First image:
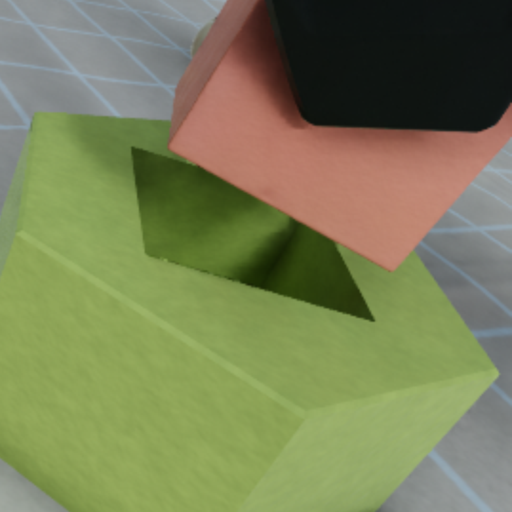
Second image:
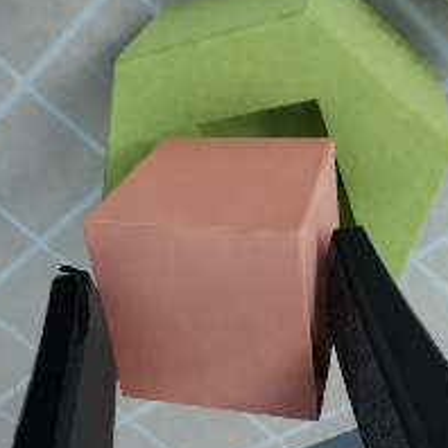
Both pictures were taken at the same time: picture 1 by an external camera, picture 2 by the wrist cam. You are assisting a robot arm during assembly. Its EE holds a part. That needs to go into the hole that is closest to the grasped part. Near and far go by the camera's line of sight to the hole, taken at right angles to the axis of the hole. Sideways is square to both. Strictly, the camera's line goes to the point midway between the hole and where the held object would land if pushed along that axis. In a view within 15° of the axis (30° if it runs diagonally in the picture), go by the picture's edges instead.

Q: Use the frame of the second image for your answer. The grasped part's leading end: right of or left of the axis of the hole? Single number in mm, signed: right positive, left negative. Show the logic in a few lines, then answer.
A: Leading end at (254,214), hole at (261,184)
Gap along the axis ≈ 10.5 mm
Pushed straight in, it lands at (262,185)
Its miss has a component of 1.4 px right
Scale that way ≈ 4.53 px/mm
Offset = 1.4 / 4.53 = 0.3 mm
Answer: 0.3
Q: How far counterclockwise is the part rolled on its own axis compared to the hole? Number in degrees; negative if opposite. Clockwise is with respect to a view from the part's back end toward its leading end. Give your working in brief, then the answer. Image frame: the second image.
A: Across its leading end, its midline runs from (177,211) to (339,217)
Matched to the hole, that would run from (180,224) to (336,202)
So it's rolled about 11° clockwise
Answer: -11
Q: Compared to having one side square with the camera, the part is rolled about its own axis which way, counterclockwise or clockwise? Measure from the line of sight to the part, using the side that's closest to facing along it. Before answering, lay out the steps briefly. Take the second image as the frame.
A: Across its leading end, its midline runs from (177,211) to (339,217)
Square to the camera, that would run from (180,176) to (331,253)
So it's rolled about 29° counterclockwise
Answer: Counterclockwise
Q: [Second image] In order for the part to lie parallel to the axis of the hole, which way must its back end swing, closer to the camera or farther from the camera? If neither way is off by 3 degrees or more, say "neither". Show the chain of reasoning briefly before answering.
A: If it were straight, the part would be seen about 38° from end-on
It's seen about 33° from end-on
Its back end leans 38 - 33 = 5° closer to the camera, so its leading end points farther from the camera
Answer: Farther
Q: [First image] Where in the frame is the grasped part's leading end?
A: (268,169)
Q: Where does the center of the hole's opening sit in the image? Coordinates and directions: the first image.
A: (240,224)
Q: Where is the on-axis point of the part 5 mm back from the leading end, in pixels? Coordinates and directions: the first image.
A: (287,142)
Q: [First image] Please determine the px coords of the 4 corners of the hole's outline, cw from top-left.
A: (130,145), (312,201), (378,323), (143,254)
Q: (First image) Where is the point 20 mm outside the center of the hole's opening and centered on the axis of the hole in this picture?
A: (300,115)
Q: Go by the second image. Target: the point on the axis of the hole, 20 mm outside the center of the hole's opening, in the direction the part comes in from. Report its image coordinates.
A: (245,243)
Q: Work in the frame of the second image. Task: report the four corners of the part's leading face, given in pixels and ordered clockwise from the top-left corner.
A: (164,136), (333,136), (344,291), (188,280)
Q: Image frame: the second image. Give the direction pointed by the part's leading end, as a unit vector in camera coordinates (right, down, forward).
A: [0.28, -0.35, 0.89]
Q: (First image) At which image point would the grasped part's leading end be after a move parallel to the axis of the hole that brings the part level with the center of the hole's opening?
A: (238,224)
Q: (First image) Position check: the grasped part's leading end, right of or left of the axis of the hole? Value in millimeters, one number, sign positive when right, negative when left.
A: -0.2
